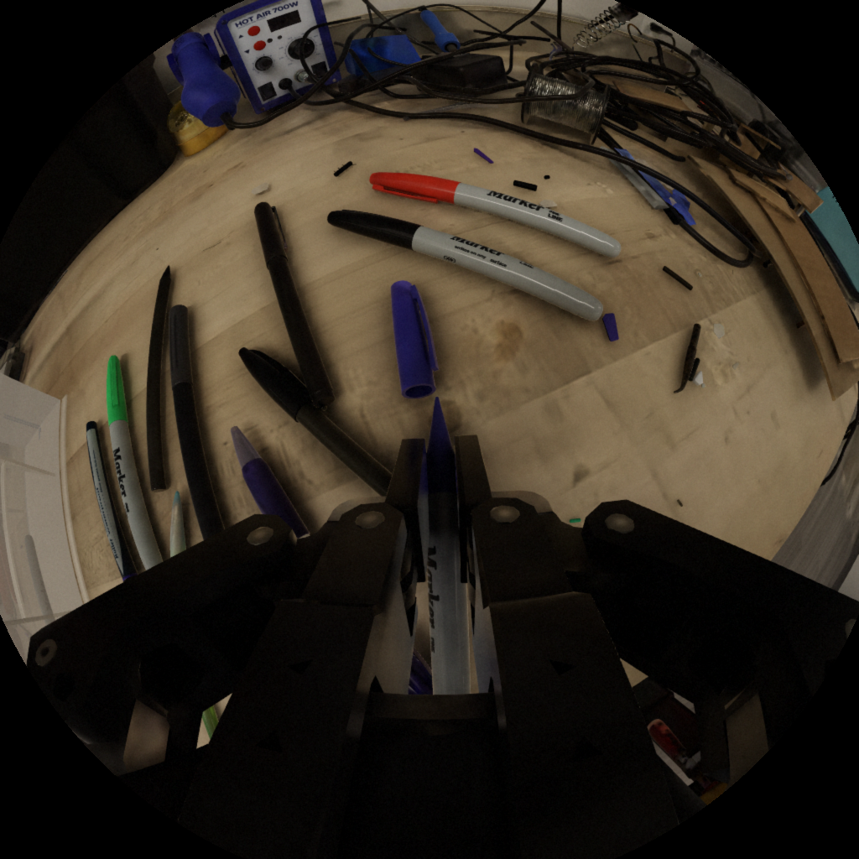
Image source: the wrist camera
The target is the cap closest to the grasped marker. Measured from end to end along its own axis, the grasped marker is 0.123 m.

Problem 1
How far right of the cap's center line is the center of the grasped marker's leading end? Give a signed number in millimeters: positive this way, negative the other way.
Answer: 5.6

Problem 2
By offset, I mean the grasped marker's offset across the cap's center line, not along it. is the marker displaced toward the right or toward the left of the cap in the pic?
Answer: toward the right

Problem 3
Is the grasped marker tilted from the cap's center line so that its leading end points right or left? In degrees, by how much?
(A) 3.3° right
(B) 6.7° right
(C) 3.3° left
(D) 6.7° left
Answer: B

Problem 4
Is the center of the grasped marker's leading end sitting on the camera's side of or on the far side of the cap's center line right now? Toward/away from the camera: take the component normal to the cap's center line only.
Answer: camera's side

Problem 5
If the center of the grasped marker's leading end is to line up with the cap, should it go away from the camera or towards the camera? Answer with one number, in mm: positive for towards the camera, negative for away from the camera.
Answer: -3.1

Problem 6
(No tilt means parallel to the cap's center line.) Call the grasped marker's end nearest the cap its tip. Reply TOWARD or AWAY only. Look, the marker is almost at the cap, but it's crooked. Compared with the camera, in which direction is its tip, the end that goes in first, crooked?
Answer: AWAY

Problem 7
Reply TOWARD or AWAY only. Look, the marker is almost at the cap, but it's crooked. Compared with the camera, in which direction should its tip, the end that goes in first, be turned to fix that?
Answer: TOWARD
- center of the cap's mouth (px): (418, 391)
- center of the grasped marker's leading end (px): (436, 397)
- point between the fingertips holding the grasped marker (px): (441, 468)
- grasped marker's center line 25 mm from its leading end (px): (441, 472)
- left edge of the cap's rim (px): (405, 394)
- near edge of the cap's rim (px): (417, 385)
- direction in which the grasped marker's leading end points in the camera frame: [-0.04, -0.93, 0.37]
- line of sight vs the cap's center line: 65.8°

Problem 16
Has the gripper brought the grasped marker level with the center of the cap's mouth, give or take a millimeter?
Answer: no
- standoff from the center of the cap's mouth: 4.5 mm
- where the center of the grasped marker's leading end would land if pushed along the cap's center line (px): (434, 384)
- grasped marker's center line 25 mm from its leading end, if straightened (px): (451, 472)
